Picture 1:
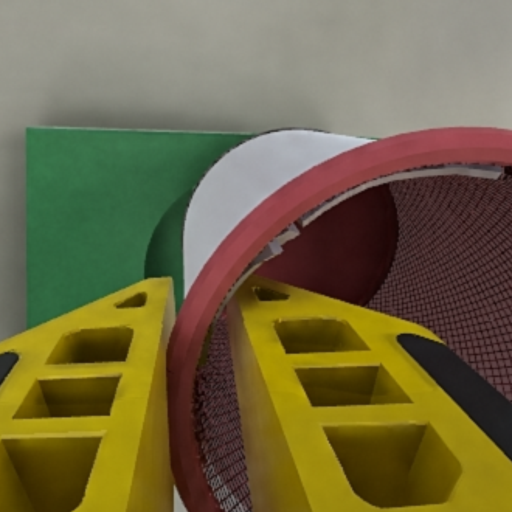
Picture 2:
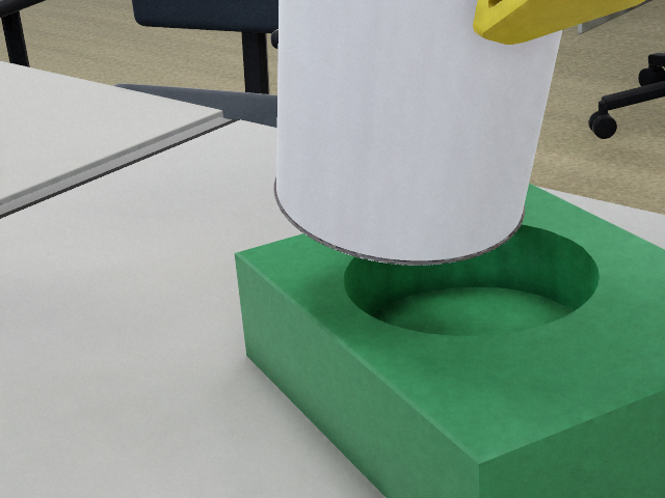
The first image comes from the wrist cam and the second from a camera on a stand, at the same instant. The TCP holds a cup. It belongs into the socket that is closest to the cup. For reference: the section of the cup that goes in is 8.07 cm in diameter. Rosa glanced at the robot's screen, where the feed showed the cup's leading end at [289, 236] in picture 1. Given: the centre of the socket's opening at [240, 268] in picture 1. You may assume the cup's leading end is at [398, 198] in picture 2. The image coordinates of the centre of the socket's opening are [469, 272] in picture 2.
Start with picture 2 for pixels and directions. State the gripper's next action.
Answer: Tilt the cup's back end 8 degrees left and 8 degrees farther from the camera, pivoting on its leading end. Move the cup 22 mm right and 6 mm farther from the camera. Then guide it straight in.
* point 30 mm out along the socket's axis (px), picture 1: [268, 293]
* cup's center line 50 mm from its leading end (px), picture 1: [338, 292]
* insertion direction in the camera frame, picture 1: [-0.21, -0.13, 0.97]
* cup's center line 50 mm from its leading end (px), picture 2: [415, 54]
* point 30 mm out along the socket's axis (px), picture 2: [467, 189]
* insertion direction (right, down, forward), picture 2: [0.07, 0.90, 0.43]
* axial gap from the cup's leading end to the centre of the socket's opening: 31 mm
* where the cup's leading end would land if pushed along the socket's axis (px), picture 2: [403, 283]
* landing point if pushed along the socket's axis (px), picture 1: [258, 218]
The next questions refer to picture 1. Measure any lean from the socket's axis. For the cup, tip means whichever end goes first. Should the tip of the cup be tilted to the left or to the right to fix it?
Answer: The tip should be tilted to the left.
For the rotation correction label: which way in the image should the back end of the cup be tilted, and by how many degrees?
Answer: Right, 11°
